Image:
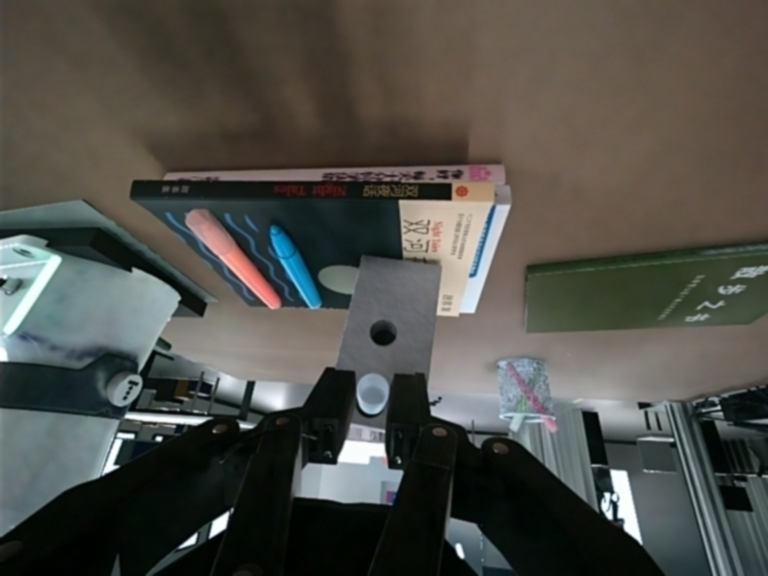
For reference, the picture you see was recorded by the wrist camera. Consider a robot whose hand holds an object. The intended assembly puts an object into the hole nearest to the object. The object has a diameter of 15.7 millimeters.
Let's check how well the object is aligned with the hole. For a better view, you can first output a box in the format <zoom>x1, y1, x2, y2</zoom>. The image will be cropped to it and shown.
<zoom>330, 380, 430, 480</zoom>
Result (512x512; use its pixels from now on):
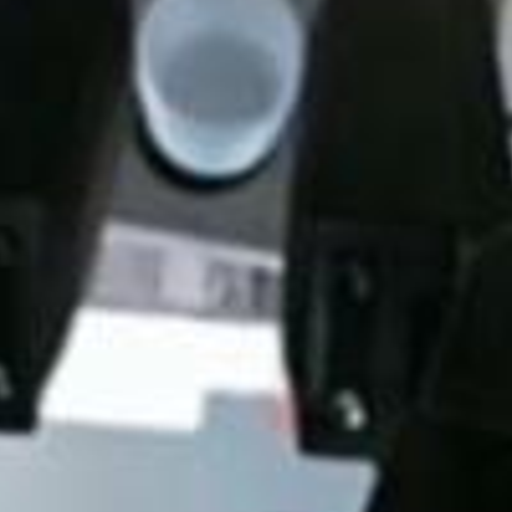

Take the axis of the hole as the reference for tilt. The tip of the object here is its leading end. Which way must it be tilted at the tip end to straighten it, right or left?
right

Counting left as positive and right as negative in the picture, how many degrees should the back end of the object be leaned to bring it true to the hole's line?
4.1°

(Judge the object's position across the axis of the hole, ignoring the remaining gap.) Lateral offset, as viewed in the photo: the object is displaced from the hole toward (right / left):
Right

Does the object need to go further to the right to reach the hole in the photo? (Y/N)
N

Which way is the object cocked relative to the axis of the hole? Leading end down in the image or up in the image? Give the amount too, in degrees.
up, 0.3°

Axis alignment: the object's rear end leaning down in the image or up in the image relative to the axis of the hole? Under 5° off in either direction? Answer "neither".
neither

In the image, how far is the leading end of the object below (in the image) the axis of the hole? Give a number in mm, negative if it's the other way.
0

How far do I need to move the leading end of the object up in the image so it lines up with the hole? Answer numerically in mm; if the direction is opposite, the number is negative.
0
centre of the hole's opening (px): [205, 112]
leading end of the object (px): [216, 99]
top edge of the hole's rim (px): [206, 33]
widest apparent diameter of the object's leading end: 147 px
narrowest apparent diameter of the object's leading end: 140 px
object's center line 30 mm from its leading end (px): [220, 51]
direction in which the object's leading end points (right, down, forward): [-0.04, 0.44, 0.89]
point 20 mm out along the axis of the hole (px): [193, 83]

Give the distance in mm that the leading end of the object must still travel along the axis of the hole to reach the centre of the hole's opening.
Can't tell exactly from nearly end-on: roughly 0 to 13 mm. A side view would settle it.
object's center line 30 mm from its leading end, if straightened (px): [197, 49]
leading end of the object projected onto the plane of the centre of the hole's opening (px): [221, 112]
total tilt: 4.1°
